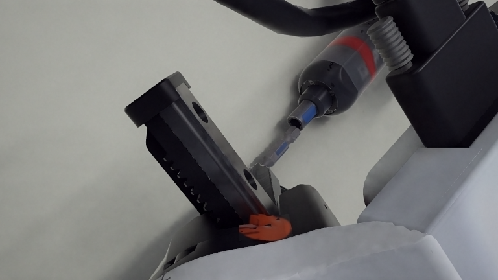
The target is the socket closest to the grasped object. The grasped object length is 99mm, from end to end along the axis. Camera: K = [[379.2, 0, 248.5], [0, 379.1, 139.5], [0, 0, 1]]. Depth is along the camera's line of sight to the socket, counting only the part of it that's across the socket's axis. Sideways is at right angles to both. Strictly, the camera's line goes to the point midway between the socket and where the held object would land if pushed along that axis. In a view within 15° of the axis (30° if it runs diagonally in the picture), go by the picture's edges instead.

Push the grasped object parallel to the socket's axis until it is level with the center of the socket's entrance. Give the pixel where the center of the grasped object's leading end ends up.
(297, 128)
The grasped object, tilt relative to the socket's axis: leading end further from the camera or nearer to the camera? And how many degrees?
0.0°
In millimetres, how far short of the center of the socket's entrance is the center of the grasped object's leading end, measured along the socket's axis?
1.5 mm
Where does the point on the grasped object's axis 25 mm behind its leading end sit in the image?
(269, 160)
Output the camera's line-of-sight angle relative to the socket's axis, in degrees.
52.5°
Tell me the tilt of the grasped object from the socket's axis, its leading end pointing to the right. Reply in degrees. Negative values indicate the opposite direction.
-0.1
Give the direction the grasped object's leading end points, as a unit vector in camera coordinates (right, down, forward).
[0.60, -0.61, 0.52]
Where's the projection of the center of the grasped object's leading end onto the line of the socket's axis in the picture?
(293, 125)
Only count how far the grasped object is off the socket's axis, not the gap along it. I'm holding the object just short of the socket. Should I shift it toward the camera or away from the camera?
I should shift it toward the camera.
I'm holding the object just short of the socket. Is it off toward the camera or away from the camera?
It's off away from the camera.
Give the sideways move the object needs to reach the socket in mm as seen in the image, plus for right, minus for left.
-2.6 mm
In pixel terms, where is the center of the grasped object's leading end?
(295, 130)
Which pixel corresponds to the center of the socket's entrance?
(295, 123)
